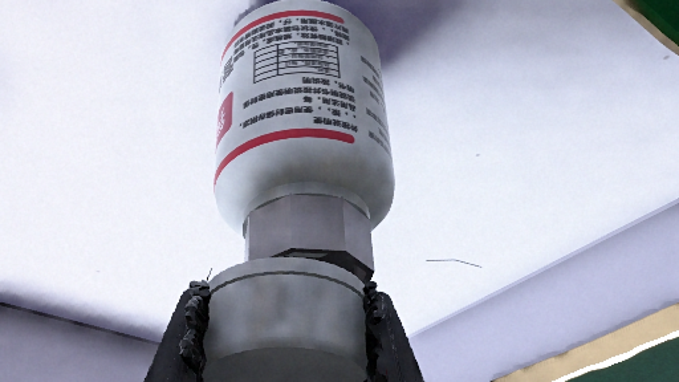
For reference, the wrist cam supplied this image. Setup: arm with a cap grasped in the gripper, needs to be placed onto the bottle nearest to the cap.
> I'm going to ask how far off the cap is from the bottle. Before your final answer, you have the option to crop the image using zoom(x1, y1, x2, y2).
zoom(130, 72, 440, 382)
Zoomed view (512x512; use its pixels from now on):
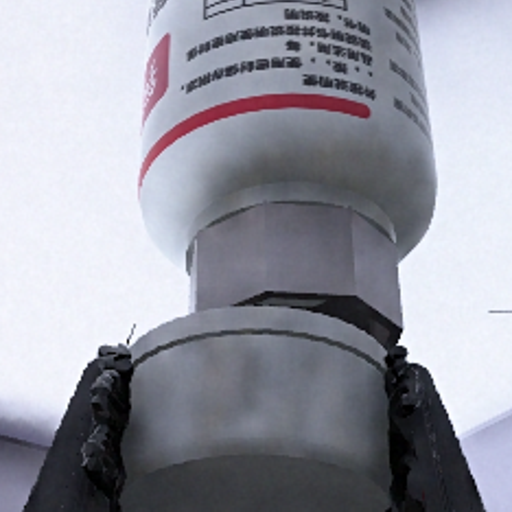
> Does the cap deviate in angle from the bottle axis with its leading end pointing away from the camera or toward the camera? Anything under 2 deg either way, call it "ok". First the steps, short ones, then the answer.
Leading end at (257, 375)
10 mm back along its center line: (256, 461)
If it were straight, that would be at (259, 461)
The difference has a component of 0.4 px toward the camera
At about 3.9 px/mm, that's 0.4 / 3.9 = 0.1 mm
Its tail end leans asin(0.1 / 10) = 1° that way, so its leading end points away from the camera
So: ok
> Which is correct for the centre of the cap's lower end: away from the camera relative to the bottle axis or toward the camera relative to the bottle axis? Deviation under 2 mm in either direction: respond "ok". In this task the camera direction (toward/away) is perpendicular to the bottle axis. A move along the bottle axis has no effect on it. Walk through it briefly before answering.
Leading end at (257, 375), bottle at (294, 346)
Gap along the axis ≈ 3.5 mm
Pushed straight on, it lands at (257, 346)
Its miss has a component of 0.9 px toward the camera
Scale that way ≈ 4.36 px/mm
Offset = 0.9 / 4.36 = 0.2 mm
So: ok
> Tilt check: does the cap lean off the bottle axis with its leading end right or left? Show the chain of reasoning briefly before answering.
Leading end at (257, 375)
10 mm back along its center line: (256, 461)
If it were straight, that would be at (259, 461)
The difference has a component of 3.3 px left
At about 9.66 px/mm, that's 3.3 / 9.66 = 0.3 mm
Its tail end leans asin(0.3 / 10) = 2° that way, so its leading end points right
So: Right
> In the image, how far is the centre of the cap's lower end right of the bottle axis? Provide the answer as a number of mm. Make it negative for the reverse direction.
-4.1
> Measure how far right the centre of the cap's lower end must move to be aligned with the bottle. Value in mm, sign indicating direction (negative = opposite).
4.1
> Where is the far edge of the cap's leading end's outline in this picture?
(261, 434)
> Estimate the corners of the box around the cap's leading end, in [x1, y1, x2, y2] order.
[118, 303, 394, 434]
